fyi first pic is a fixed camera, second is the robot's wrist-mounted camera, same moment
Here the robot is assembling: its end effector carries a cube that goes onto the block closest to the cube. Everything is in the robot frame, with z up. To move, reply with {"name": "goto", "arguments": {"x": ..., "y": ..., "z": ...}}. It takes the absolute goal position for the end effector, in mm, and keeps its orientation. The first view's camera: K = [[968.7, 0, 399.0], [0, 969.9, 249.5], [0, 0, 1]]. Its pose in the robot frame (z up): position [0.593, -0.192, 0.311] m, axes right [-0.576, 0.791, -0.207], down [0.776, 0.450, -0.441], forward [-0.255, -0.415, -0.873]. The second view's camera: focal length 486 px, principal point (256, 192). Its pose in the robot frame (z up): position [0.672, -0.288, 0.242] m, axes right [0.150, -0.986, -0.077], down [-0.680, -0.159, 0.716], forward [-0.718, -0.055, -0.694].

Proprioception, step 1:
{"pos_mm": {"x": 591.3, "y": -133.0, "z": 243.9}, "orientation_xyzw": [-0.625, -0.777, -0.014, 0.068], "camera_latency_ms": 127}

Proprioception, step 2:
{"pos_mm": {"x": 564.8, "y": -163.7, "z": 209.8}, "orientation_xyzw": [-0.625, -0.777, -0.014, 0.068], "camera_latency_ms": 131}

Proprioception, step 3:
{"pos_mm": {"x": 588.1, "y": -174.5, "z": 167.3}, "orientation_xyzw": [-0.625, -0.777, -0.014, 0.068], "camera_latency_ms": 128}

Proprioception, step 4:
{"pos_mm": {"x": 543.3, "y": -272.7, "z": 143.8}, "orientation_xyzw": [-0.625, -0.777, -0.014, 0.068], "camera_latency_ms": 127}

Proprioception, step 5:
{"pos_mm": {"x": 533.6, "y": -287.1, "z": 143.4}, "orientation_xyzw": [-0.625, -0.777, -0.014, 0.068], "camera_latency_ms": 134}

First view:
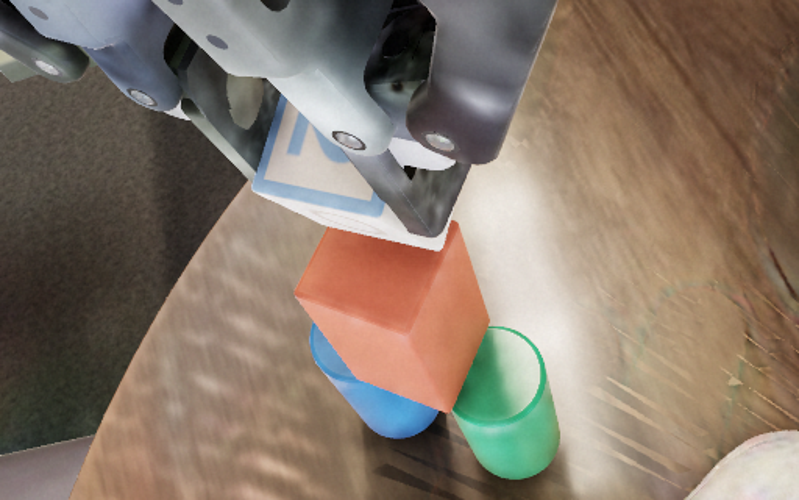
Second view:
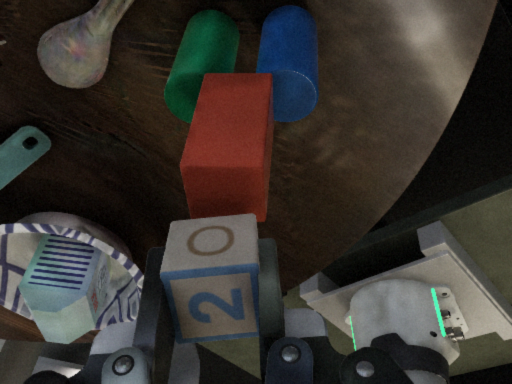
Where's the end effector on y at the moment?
-287.1
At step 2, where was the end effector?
{"x": 564.8, "y": -163.7, "z": 209.8}
